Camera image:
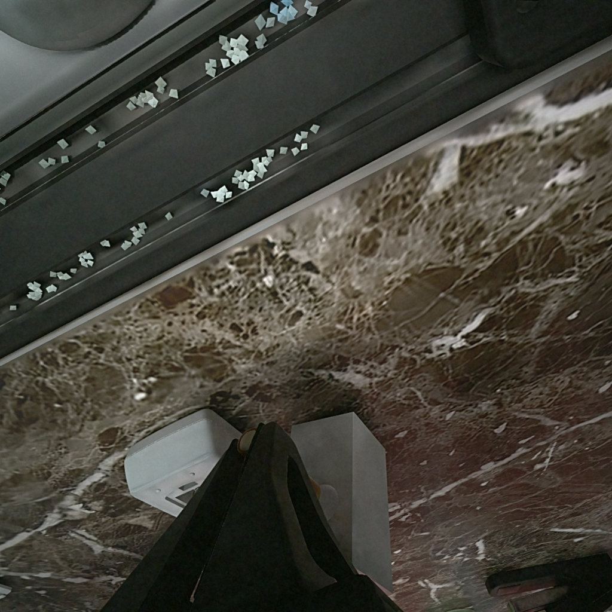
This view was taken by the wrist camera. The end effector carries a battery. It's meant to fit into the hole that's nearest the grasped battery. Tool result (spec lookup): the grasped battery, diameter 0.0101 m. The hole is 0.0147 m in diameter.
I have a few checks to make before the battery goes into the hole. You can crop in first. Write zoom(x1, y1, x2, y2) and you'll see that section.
zoom(270, 460, 370, 560)
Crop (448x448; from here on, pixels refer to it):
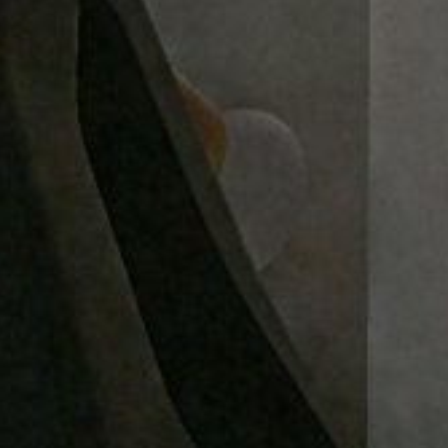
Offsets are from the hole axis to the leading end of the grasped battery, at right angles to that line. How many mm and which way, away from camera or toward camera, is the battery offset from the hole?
4.2 mm away from the camera.
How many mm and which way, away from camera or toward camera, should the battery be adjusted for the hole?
4.2 mm toward the camera.
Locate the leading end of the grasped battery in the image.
(187,162)
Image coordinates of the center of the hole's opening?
(231,193)
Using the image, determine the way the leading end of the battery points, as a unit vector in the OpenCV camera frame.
[0.51, 0.69, 0.52]
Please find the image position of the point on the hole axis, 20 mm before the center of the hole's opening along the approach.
(115,98)
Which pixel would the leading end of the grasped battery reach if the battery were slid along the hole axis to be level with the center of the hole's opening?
(197,171)
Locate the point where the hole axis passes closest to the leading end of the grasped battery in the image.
(221,185)
